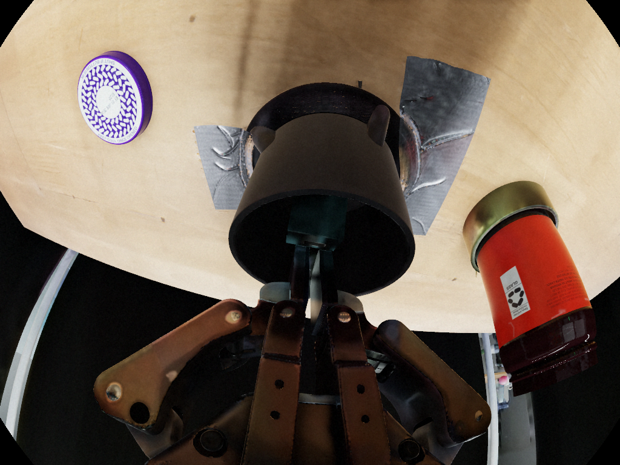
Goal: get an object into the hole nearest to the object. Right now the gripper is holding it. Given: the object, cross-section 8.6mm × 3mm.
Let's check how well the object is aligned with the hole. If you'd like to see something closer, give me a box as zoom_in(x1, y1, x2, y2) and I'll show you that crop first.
zoom_in(260, 190, 360, 290)
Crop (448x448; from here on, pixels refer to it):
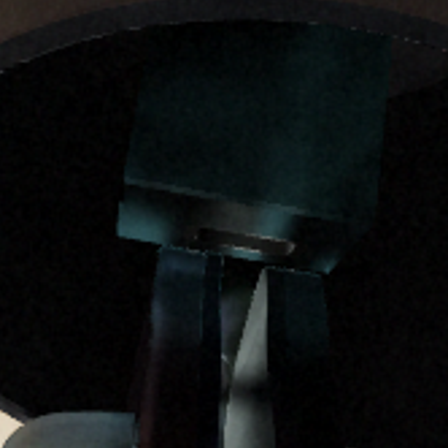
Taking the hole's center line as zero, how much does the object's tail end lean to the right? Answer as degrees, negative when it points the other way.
+1
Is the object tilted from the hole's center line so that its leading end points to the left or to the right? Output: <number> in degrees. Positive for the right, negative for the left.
-1
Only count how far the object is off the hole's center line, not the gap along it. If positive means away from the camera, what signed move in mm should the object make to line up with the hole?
-8.7 mm
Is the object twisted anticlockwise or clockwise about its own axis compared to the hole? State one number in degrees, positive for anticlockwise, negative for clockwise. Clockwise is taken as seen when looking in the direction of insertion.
-14
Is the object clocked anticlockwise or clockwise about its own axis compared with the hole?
clockwise
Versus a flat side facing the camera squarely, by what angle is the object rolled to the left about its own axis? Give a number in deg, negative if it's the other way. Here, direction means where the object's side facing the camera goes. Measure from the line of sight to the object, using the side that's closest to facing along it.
-19
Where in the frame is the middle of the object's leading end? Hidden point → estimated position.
(223, 269)
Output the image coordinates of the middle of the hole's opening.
(244, 241)
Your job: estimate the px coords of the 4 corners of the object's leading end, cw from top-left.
(192, 265), (200, 260), (254, 273), (245, 278)
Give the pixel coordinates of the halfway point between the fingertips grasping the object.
(222, 326)
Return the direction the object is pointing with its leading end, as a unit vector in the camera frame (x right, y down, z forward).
[0.13, -0.94, 0.32]
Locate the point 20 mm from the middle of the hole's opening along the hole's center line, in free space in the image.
(219, 413)
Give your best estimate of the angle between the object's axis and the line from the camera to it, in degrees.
75
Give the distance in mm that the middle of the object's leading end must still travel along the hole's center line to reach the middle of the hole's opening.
1.4 mm
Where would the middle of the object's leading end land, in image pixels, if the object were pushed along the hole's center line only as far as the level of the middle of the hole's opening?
(225, 258)
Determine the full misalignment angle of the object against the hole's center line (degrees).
1
